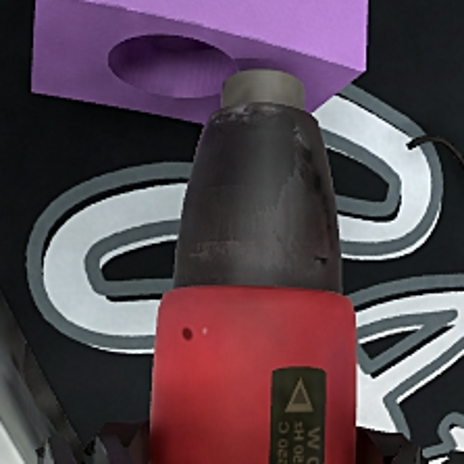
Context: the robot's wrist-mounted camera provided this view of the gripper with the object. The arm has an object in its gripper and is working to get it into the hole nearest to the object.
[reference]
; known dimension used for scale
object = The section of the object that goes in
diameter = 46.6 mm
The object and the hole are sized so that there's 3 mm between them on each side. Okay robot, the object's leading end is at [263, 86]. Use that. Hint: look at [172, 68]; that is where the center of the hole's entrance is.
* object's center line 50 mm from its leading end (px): [259, 210]
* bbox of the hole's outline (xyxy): [107, 34, 239, 97]
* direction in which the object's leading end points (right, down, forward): [0.03, -1.00, 0.06]
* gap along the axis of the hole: 5 mm
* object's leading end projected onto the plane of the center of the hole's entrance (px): [264, 74]
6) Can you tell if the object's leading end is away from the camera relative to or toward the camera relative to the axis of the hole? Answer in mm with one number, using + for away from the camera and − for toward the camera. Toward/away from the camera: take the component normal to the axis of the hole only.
-5
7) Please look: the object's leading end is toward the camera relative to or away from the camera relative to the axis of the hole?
toward
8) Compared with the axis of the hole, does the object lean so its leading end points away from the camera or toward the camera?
toward
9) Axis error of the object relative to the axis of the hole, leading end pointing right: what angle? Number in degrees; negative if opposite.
-4
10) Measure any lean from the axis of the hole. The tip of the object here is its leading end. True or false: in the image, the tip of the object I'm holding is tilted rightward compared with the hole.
False
